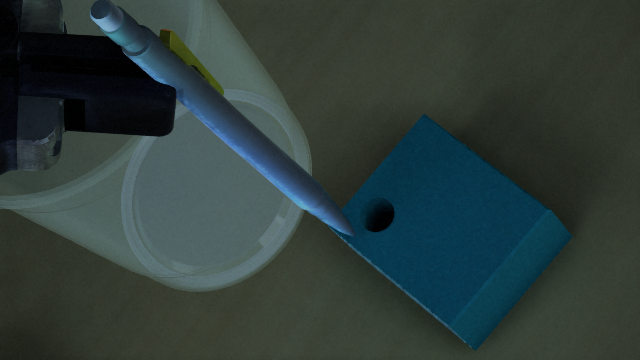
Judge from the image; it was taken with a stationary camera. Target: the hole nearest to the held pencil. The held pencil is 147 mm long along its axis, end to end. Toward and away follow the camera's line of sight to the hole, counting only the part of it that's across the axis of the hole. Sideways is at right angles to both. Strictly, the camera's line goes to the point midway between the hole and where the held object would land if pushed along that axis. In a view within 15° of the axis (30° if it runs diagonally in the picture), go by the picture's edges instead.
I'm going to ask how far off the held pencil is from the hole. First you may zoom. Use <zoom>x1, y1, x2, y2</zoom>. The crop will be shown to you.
<zoom>280, 180, 410, 310</zoom>
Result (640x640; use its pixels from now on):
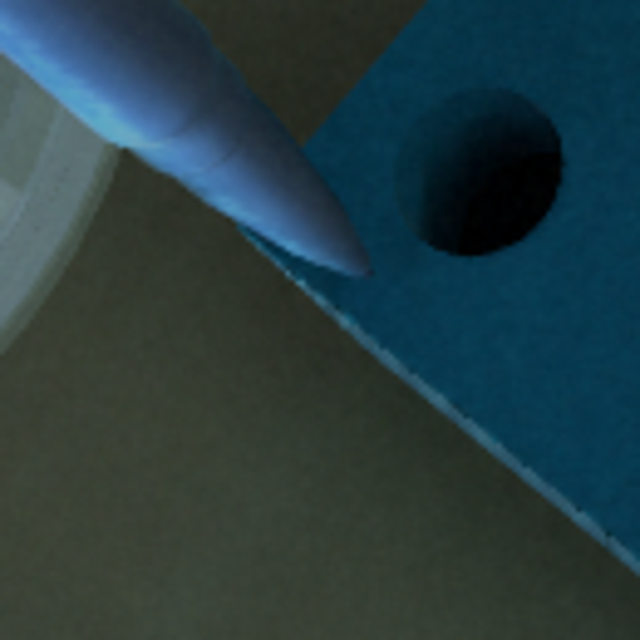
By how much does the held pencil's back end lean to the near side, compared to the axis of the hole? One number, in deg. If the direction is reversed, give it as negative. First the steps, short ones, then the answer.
Leading end at [367, 272]
30 mm back along its center line: [158, 83]
If it were straight, that would be at [168, 83]
The difference has a component of 7.1 px to the far side
At about 15.45 px/mm, that's 7.1 / 15.45 = 0.5 mm
Its back end leans asin(0.5 / 30) = 1° that way, so its leading end points to the near side
Answer: -1
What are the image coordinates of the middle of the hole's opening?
[478, 171]
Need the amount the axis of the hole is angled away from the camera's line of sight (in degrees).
30
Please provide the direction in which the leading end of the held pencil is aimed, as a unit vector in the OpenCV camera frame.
[0.40, 0.37, 0.84]
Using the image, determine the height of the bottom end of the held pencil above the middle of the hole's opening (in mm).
1.3
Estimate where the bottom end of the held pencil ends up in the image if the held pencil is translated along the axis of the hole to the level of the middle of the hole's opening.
[375, 280]
